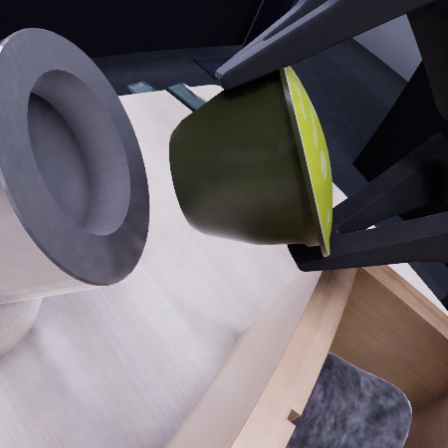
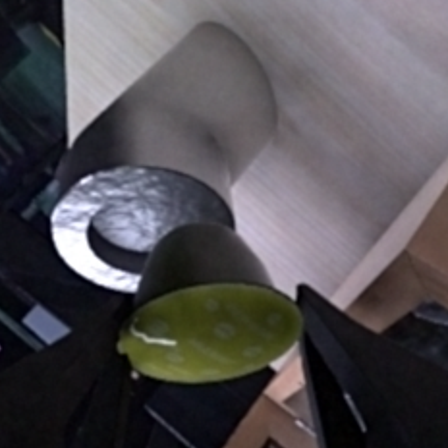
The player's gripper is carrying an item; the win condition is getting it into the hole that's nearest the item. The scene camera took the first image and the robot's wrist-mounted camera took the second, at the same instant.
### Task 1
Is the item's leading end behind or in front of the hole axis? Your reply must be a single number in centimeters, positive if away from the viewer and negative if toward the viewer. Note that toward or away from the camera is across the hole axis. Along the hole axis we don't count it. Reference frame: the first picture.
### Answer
1.71
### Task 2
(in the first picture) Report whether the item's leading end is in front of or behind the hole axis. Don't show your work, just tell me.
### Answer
behind
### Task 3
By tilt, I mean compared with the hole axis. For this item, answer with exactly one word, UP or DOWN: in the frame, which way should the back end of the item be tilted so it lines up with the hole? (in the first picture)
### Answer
UP
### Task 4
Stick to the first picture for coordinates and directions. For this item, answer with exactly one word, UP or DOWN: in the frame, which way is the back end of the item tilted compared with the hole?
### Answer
DOWN
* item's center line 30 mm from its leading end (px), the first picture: (292, 155)
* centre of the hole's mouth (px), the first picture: (85, 149)
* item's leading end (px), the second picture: (197, 249)
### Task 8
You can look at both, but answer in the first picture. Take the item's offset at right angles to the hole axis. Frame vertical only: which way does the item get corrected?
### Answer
Toward the top
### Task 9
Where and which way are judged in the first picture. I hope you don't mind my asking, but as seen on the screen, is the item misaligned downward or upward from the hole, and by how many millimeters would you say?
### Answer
Downward, 16.4 mm
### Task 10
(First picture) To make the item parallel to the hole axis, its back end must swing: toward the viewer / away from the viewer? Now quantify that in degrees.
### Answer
toward, 1°
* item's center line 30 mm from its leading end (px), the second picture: (208, 325)
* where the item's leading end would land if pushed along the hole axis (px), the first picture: (131, 196)
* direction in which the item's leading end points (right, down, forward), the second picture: [-0.08, -0.76, 0.65]
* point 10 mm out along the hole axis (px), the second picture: (144, 259)
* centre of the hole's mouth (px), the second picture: (144, 239)
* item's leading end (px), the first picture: (186, 180)
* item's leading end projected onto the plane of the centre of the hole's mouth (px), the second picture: (194, 212)
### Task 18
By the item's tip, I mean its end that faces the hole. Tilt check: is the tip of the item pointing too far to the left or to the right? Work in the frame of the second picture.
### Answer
left
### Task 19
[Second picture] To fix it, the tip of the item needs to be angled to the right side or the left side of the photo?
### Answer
It needs to be angled to the right side.
